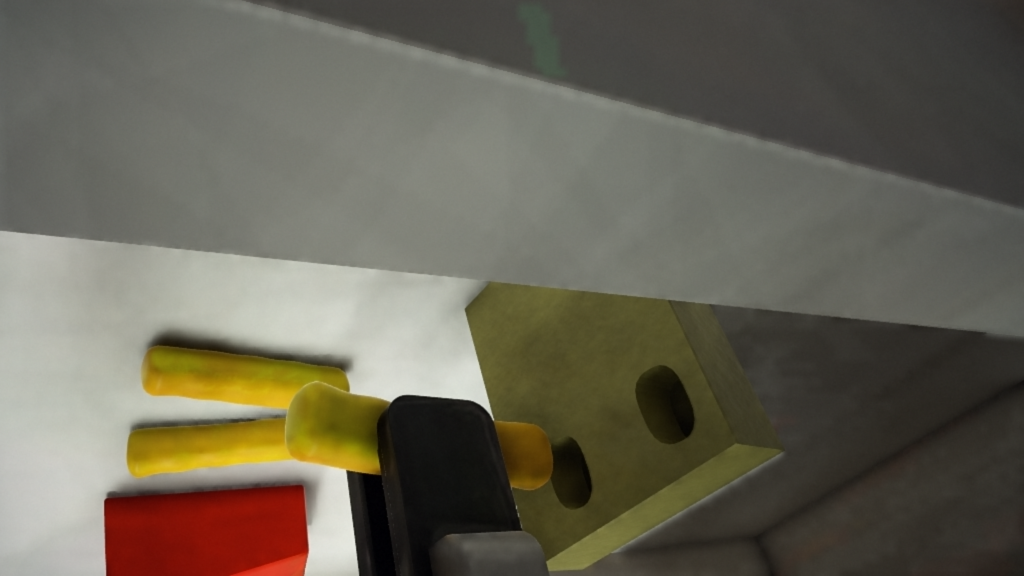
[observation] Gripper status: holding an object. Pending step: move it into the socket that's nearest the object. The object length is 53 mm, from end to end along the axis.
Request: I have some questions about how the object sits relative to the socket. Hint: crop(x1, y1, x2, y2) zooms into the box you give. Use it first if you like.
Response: crop(220, 156, 640, 576)
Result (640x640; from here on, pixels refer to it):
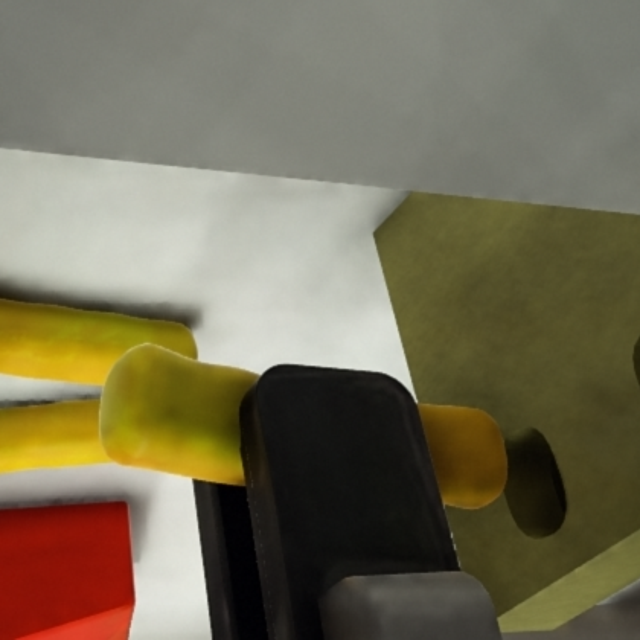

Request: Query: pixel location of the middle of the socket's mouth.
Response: (531, 482)

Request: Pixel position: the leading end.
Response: (492, 459)

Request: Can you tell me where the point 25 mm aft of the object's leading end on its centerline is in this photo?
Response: (333, 432)

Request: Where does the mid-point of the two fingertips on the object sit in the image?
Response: (292, 412)

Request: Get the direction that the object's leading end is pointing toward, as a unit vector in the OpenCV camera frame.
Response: [0.82, 0.25, 0.51]

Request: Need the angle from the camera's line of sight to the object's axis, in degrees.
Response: 54

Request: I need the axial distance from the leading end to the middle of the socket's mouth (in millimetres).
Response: 11.0

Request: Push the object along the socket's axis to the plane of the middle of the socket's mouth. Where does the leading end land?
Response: (549, 464)

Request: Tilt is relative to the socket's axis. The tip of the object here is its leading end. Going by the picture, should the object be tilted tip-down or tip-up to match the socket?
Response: tip-up

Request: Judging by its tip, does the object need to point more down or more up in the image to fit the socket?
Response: up

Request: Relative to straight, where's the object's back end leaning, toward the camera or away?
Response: It's leaning away from the camera.

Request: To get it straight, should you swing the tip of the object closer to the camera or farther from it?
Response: farther

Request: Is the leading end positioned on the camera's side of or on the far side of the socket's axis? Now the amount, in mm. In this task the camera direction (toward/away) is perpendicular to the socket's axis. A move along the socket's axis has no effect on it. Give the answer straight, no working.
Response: 3.5 mm to the camera's side

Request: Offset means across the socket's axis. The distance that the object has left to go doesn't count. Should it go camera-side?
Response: No.
